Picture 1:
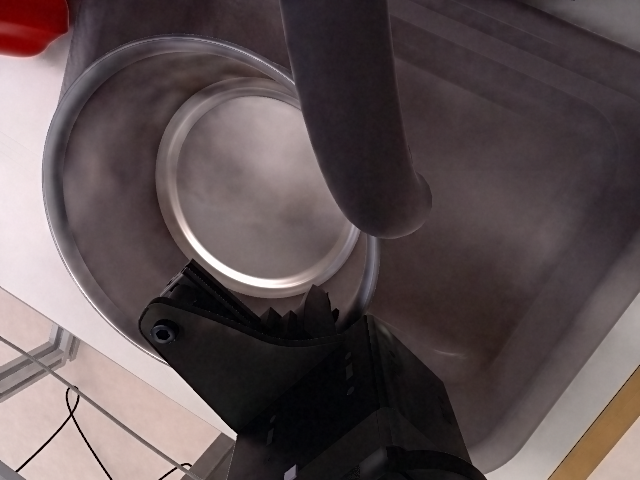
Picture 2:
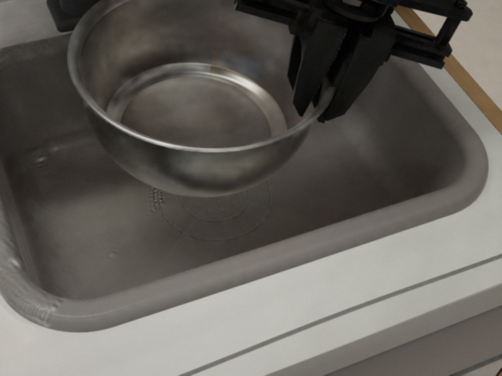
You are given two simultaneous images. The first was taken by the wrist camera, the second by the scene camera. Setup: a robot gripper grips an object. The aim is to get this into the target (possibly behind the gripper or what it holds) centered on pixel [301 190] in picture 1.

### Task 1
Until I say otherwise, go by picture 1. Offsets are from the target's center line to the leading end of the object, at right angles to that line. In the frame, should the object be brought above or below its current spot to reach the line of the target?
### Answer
Below
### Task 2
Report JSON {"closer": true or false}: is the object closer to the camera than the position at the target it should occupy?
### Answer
{"closer": false}
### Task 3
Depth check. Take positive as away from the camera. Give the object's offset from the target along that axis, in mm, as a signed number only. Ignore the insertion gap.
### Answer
+15.8
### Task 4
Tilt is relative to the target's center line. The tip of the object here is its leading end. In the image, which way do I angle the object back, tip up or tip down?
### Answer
Tip down
